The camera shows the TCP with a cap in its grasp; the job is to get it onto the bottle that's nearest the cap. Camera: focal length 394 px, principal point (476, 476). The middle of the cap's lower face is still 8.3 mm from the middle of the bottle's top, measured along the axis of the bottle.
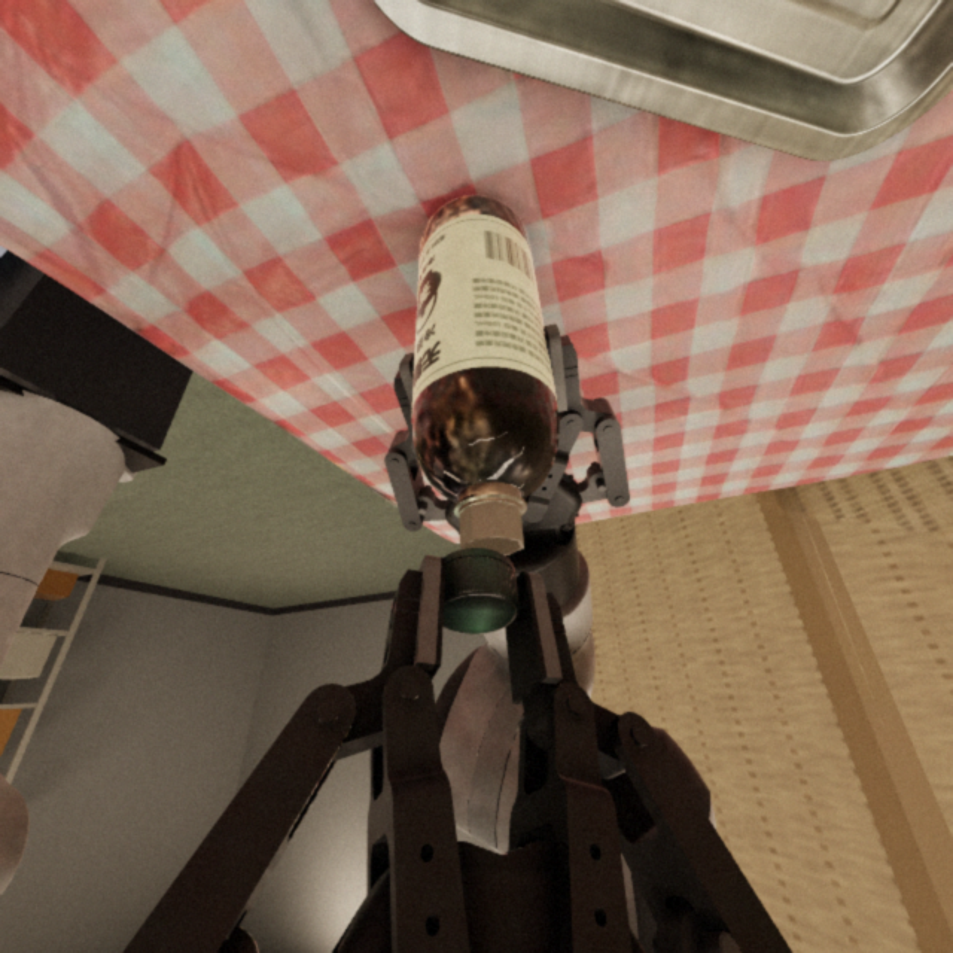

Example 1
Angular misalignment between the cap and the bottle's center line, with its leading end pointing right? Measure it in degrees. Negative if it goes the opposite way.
0
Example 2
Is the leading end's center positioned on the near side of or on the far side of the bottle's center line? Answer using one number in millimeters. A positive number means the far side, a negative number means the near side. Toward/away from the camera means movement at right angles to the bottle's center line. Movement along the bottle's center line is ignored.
3.0
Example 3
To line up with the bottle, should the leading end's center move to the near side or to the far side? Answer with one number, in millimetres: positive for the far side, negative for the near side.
-3.0
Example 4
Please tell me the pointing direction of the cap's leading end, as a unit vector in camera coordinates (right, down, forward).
[-0.03, -0.66, 0.75]
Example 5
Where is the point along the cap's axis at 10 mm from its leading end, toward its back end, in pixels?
(475, 596)
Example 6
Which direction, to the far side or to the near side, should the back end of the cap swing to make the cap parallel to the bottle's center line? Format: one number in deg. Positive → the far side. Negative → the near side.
20
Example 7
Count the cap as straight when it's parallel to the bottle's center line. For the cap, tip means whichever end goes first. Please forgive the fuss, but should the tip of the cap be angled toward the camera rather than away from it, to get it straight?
Yes
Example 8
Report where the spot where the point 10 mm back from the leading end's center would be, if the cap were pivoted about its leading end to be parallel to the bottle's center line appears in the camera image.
(475, 599)
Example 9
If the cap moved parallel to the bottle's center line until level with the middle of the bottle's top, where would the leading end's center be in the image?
(473, 550)
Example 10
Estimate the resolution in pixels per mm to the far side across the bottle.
0.9
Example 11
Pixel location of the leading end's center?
(474, 572)
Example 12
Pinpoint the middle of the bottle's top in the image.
(492, 547)
